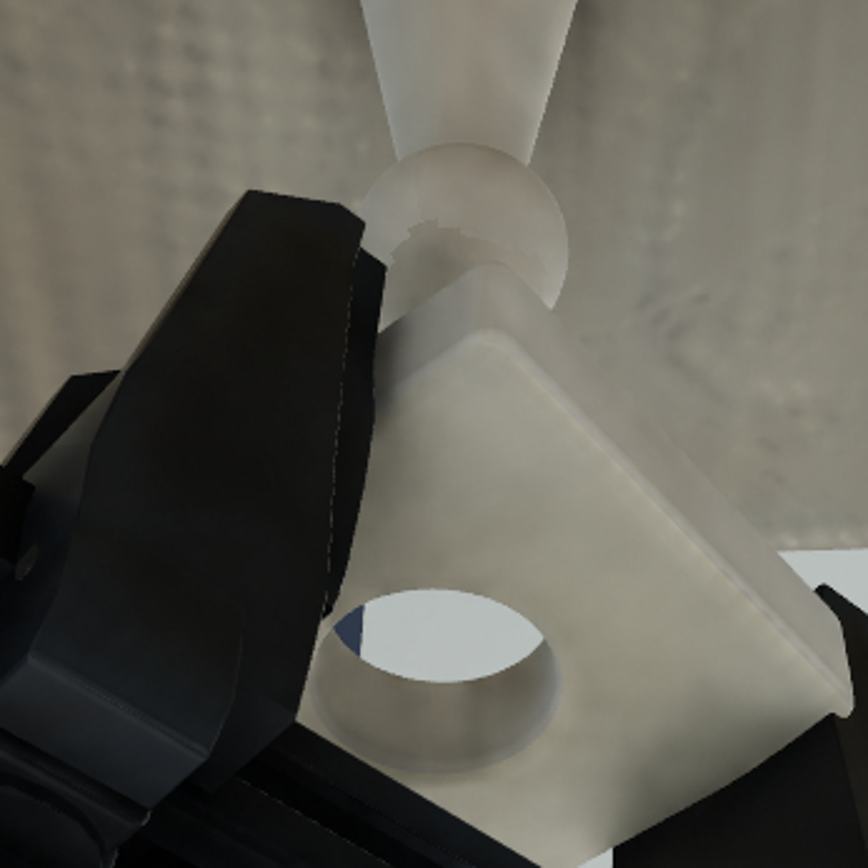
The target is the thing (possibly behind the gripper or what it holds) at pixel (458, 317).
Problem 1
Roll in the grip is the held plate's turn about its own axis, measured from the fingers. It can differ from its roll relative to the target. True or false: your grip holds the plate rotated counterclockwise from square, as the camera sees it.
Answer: False

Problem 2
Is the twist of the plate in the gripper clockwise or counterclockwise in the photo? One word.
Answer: clockwise
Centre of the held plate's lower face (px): [443, 594]
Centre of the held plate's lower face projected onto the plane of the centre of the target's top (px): [453, 317]

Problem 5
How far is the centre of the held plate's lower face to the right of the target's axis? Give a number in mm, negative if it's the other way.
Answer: -0.5

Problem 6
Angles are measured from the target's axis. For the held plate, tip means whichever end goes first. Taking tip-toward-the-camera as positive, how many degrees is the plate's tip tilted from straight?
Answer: -5 degrees

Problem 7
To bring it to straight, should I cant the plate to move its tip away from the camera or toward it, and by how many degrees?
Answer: Tip toward the camera, 5°
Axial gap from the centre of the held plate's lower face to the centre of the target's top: 33.5 mm

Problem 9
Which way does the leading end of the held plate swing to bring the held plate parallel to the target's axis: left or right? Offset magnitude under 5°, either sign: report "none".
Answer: none
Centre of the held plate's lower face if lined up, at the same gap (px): [450, 594]
